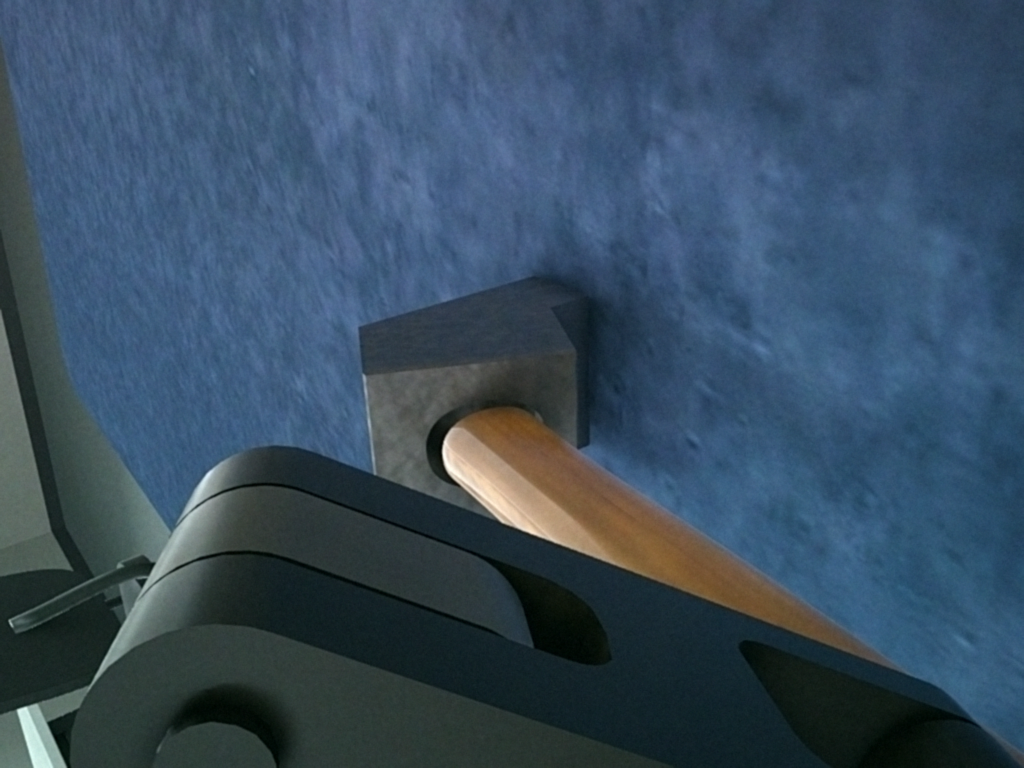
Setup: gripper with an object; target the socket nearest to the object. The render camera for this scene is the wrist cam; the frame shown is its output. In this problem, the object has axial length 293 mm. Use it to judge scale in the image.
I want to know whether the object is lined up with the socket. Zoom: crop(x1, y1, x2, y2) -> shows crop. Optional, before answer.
crop(270, 278, 760, 768)
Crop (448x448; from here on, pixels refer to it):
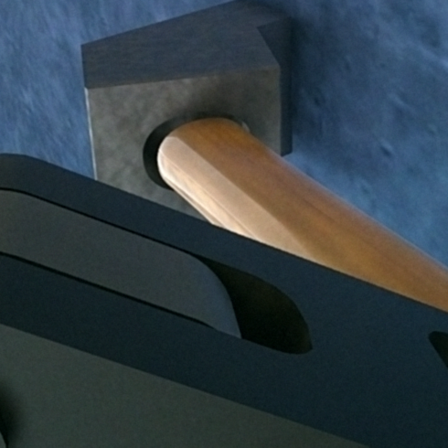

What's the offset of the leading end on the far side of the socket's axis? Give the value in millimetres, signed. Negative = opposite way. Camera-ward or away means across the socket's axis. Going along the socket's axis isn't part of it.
-2.5

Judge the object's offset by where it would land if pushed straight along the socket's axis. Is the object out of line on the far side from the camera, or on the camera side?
On the camera side, 2.5 mm.

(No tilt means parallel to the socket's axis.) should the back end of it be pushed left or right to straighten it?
left

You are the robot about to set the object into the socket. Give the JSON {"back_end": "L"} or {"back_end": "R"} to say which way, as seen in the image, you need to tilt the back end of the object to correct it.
{"back_end": "L"}

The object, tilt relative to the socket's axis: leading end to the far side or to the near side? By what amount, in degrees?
Far side, 7 deg

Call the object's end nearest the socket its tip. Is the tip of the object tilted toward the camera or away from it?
away

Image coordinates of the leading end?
(201, 152)

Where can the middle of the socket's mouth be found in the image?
(198, 152)

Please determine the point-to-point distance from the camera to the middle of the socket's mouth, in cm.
26.9 cm

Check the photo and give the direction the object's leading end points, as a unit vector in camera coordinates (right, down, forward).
[-0.34, -0.22, 0.91]

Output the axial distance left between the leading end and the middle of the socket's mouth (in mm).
5.3 mm

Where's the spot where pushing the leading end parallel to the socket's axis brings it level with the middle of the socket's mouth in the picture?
(199, 143)

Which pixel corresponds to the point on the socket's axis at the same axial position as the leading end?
(201, 160)
